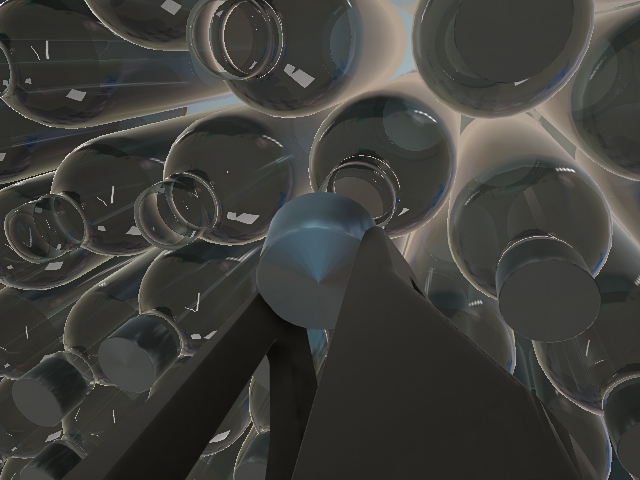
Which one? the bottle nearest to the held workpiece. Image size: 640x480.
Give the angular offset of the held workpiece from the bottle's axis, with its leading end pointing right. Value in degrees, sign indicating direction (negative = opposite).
-12
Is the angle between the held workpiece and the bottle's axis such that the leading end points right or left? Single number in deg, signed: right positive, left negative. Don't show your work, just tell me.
-12
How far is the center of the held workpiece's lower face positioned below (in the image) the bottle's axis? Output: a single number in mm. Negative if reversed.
-2.2
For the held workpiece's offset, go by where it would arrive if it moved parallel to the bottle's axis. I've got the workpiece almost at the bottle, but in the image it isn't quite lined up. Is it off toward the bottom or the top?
top
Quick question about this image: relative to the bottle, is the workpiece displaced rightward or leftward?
It's displaced rightward.
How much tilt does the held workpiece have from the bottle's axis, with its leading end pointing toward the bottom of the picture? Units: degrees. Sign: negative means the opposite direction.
-9
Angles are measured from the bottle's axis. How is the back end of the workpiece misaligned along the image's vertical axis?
Tilted down
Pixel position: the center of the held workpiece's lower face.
(323, 242)
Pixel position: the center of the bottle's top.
(351, 207)
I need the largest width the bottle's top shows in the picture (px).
77 px
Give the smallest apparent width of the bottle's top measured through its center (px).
71 px
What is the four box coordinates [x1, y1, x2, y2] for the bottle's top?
[315, 169, 390, 243]
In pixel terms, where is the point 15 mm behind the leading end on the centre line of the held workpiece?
(319, 277)
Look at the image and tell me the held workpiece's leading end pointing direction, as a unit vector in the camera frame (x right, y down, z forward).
[0.07, -0.51, 0.85]
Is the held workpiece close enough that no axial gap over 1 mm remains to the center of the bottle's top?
no
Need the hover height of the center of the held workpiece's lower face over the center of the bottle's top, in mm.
36.3 mm
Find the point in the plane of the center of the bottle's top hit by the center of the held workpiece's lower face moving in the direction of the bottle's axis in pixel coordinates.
(353, 201)
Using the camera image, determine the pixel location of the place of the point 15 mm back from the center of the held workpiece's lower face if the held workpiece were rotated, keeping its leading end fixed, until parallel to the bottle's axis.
(305, 267)
